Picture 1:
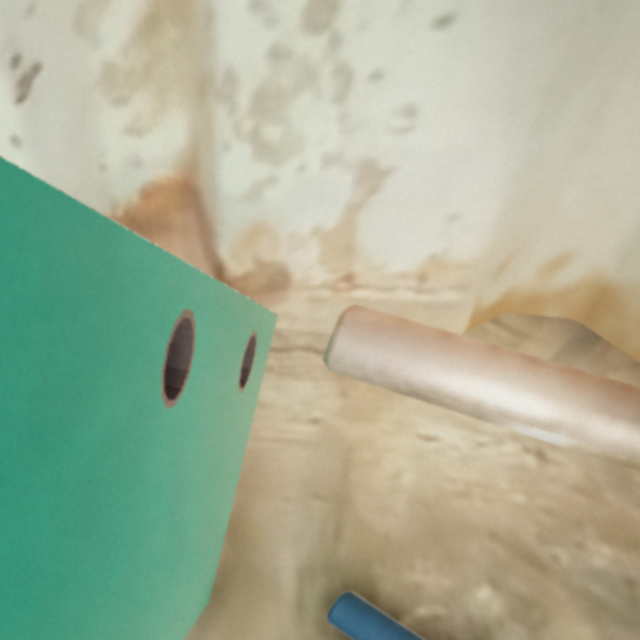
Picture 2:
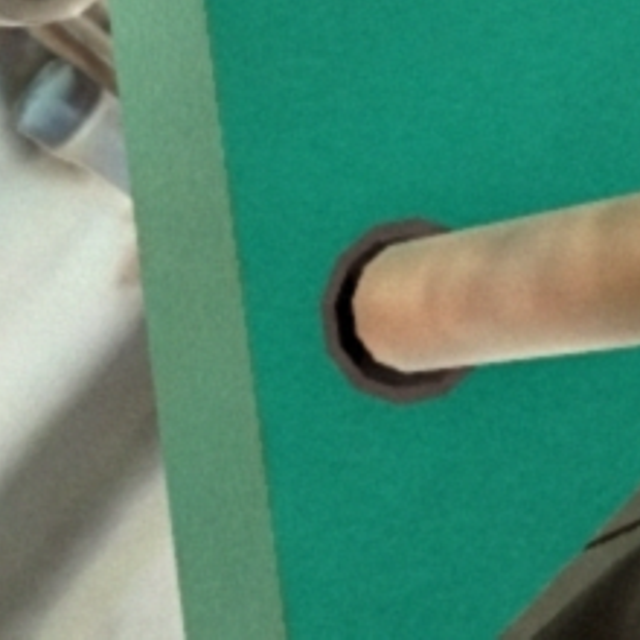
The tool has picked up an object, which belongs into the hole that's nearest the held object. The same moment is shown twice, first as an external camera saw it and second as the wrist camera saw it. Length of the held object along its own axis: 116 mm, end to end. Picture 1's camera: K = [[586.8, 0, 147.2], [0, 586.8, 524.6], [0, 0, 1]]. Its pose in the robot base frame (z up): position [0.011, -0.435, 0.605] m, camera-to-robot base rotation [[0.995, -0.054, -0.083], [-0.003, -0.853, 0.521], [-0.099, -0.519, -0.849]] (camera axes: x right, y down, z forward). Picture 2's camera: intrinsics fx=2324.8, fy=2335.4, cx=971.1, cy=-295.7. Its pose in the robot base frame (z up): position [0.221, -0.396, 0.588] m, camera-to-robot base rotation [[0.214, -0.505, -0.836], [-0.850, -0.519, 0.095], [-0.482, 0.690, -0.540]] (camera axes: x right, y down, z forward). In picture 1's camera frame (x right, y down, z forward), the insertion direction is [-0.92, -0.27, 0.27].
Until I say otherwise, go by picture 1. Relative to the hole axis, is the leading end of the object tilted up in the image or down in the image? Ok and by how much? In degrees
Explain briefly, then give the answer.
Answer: Leading end at (333, 335)
30 mm back along its center line: (544, 401)
If it were straight, that would be at (555, 376)
The difference has a component of 27.0 px down in the image
At about 7.9 px/mm, that's 27.0 / 7.9 = 3.4 mm
Its back end leans asin(3.4 / 30) = 7° that way, so its leading end points up in the image
=> Up, 7°
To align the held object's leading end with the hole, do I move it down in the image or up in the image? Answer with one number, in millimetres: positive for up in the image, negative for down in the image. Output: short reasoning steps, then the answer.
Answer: Leading end at (333, 335), hole at (179, 360)
Gap along the axis ≈ 22.8 mm
Pushed straight in, it lands at (189, 309)
Its miss has a component of 51.6 px up in the image
Scale that way ≈ 6.48 px/mm
Offset = 51.6 / 6.48 = 8.0 mm
=> -8.0
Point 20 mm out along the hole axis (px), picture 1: (300, 385)
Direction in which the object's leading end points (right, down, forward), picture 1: [-0.89, -0.38, 0.25]
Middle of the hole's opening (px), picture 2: (410, 309)
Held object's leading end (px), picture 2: (405, 306)
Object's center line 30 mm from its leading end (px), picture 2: (591, 276)
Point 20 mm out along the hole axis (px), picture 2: (488, 294)
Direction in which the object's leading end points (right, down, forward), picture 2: [-0.61, 0.26, 0.74]
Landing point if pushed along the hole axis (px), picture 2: (321, 323)
